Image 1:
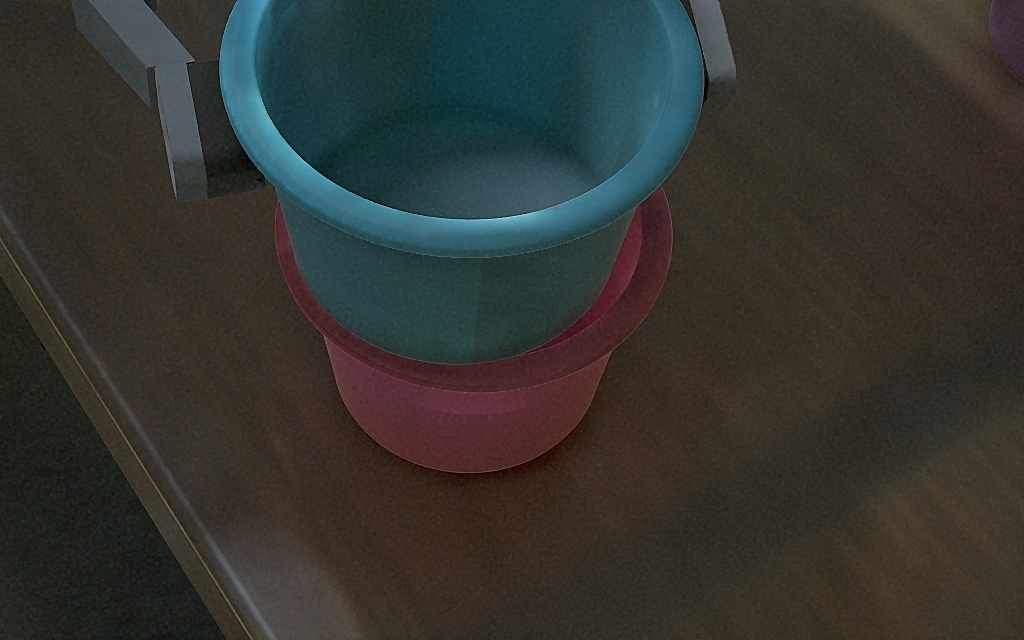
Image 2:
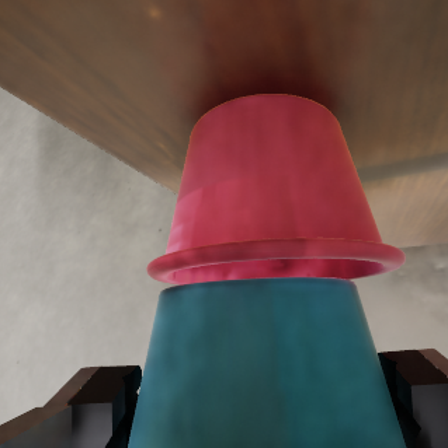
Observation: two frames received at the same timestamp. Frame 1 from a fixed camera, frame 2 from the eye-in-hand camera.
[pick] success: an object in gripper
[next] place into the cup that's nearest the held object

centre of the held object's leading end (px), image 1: (454, 232)
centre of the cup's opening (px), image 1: (474, 217)
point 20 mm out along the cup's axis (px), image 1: (478, 144)
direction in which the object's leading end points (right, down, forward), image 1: [-0.06, 0.57, 0.82]
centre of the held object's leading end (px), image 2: (257, 287)
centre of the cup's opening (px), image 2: (273, 276)
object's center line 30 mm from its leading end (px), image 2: (263, 409)
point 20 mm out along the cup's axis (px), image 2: (278, 356)
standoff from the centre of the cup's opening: 0.002 m
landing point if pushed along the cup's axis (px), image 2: (257, 279)
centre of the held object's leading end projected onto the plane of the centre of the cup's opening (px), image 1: (454, 240)
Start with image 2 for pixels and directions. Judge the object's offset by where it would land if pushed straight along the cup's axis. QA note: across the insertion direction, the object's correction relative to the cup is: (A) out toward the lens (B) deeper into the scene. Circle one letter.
A
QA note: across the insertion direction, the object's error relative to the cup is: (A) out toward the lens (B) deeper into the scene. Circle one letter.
B
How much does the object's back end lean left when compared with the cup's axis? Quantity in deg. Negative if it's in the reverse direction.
0
